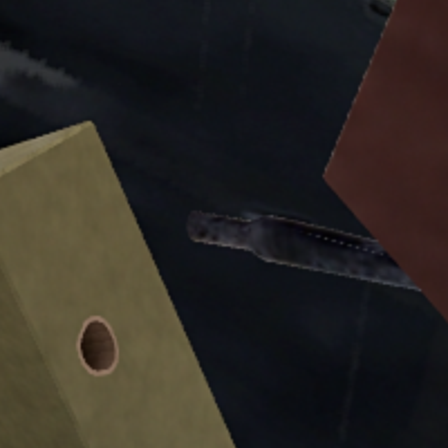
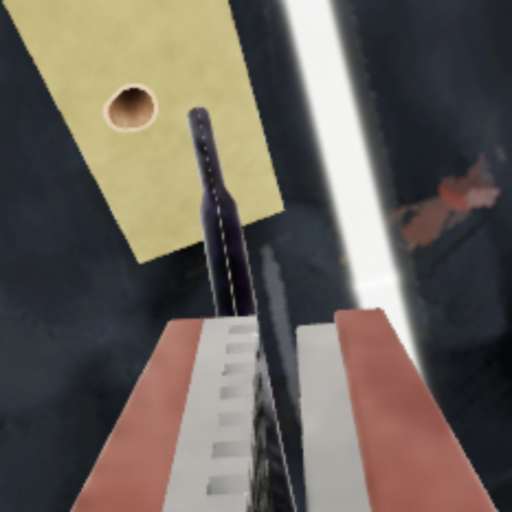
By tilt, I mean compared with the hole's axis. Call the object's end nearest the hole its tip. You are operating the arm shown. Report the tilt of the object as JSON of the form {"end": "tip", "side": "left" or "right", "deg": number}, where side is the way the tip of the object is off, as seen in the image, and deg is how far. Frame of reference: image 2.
{"end": "tip", "side": "right", "deg": 6}
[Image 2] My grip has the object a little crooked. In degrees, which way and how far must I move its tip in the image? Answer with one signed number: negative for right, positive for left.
6°
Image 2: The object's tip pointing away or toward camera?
toward
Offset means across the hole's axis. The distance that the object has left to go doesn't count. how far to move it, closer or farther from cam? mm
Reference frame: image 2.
farther, 9.0 mm
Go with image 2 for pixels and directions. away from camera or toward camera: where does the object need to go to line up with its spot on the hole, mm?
away from camera, 9.0 mm
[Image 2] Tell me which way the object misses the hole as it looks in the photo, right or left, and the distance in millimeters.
Right, 6.0 millimeters
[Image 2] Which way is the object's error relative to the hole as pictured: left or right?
Right
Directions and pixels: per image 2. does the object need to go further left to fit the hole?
yes
